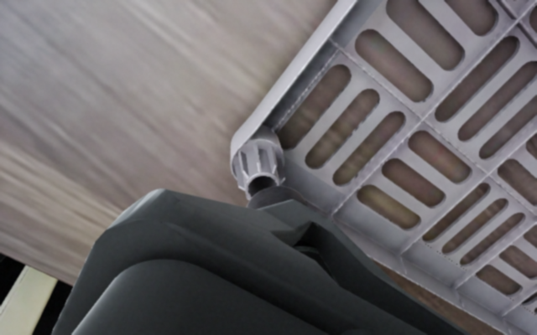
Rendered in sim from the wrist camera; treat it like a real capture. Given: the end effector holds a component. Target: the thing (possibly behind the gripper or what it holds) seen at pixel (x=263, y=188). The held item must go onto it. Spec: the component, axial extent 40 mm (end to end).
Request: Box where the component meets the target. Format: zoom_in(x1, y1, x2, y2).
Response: zoom_in(220, 150, 320, 250)
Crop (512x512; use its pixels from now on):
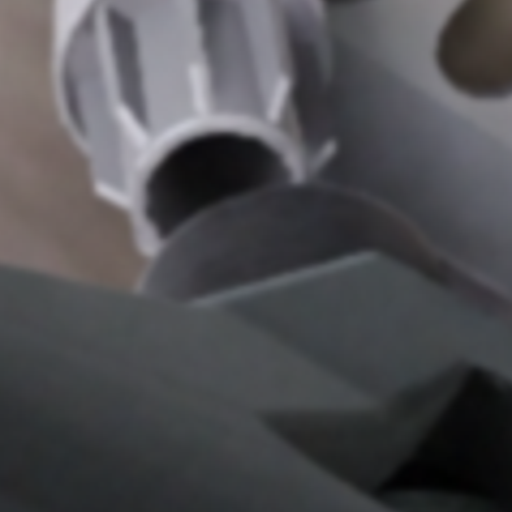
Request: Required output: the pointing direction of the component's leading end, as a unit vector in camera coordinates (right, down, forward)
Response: [-0.11, -0.41, 0.91]
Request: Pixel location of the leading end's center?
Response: [287, 314]
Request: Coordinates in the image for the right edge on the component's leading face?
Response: [443, 279]
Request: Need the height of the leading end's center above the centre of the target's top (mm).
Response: 15.0
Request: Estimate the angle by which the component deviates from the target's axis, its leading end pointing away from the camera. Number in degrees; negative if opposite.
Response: +5
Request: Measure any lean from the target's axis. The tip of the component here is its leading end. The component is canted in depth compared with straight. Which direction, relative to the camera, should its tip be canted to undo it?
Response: Toward the camera
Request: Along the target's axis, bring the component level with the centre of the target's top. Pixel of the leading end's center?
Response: [260, 201]
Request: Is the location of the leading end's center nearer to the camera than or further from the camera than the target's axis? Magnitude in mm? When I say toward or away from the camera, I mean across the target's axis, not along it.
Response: 1.3 mm further
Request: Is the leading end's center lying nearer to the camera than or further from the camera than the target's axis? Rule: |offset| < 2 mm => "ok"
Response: ok
